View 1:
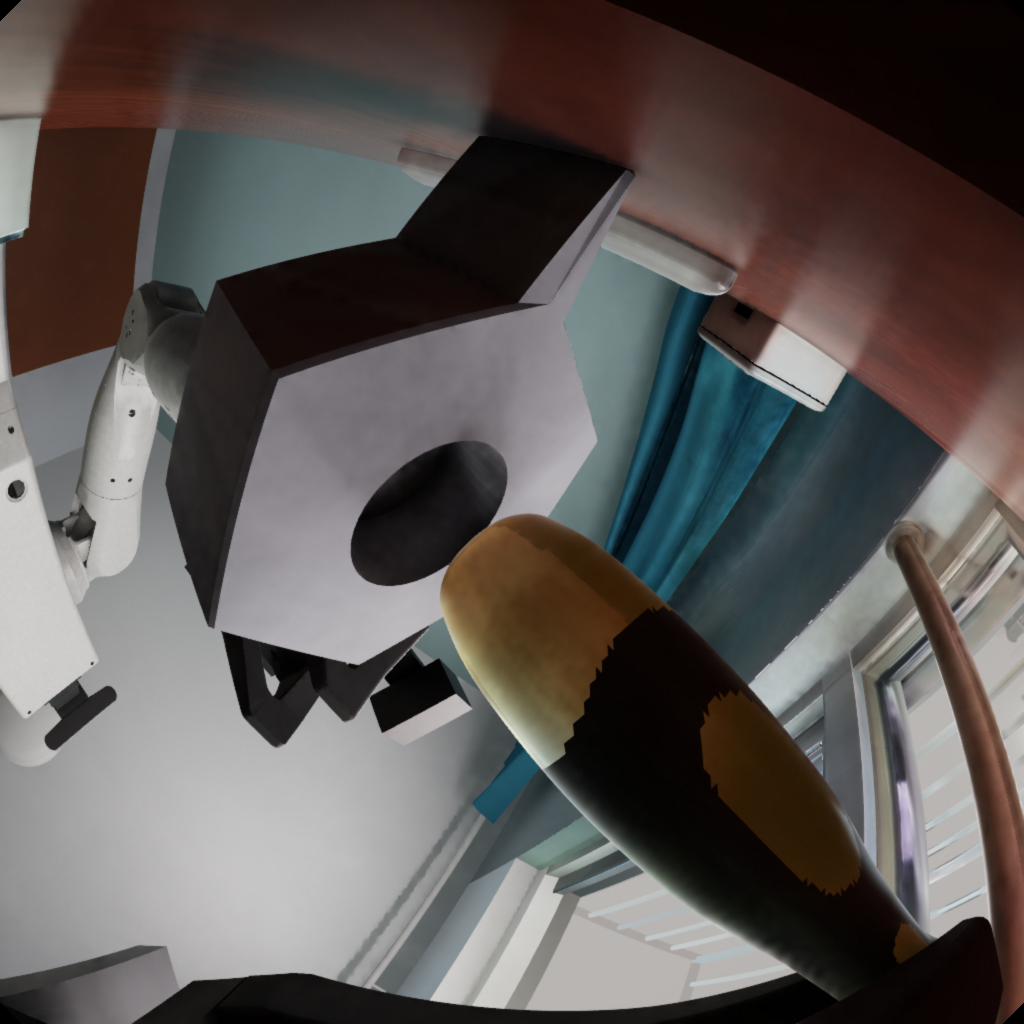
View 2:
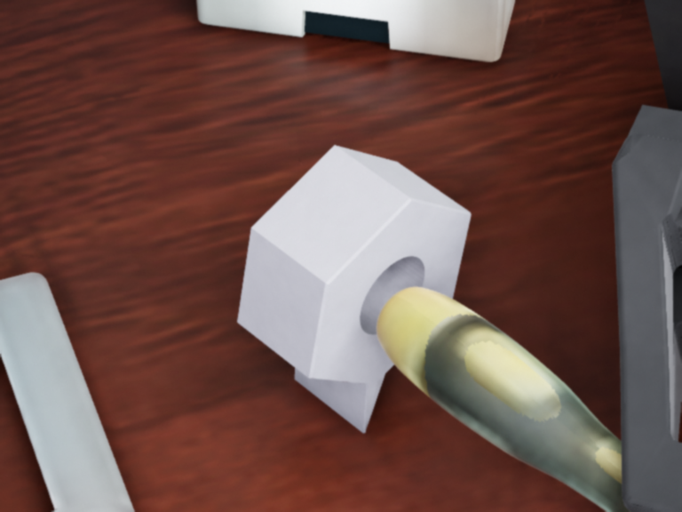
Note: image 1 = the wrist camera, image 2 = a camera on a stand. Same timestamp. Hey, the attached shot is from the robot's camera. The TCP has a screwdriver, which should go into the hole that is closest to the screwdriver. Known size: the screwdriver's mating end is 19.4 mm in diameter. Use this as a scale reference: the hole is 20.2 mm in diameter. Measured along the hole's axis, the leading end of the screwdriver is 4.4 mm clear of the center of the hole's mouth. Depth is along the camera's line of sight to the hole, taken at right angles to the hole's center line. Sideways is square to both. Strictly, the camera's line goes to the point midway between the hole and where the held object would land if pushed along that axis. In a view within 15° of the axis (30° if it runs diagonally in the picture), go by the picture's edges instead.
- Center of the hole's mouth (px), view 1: (434, 519)
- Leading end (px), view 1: (480, 548)
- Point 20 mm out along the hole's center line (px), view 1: (556, 657)
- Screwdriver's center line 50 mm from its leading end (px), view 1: (789, 874)
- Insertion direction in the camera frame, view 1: [-0.62, -0.62, 0.47]
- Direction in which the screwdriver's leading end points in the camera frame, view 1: [-0.64, -0.67, 0.38]
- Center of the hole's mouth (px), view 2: (392, 295)
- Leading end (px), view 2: (394, 310)
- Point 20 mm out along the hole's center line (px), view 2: (457, 343)
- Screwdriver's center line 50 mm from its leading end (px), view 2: (553, 432)
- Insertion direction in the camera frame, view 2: [-0.69, -0.51, 0.51]
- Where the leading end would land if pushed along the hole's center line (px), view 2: (380, 299)
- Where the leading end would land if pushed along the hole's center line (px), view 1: (457, 522)

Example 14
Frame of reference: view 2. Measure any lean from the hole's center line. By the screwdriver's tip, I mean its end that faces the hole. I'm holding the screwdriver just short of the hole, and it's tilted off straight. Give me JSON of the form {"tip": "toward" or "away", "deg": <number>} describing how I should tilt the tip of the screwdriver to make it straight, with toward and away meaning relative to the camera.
{"tip": "toward", "deg": 6}

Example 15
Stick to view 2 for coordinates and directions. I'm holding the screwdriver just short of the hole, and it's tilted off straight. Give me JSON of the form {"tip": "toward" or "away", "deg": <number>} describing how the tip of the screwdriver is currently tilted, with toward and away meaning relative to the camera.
{"tip": "away", "deg": 6}

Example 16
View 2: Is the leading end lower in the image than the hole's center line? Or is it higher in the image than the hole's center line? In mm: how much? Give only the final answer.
Lower, 2.4 mm

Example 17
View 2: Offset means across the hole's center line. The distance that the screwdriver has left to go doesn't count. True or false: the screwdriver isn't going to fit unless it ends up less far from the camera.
False

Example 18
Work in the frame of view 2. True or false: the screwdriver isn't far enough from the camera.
True
